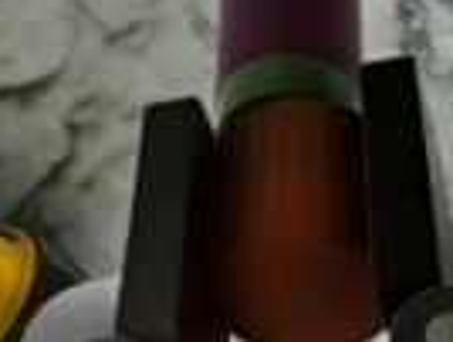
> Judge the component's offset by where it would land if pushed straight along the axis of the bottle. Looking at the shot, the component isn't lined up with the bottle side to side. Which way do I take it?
Left

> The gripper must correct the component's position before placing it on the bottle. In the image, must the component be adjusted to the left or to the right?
To the left

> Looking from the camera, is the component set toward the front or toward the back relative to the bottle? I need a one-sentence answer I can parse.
It is set toward the front.
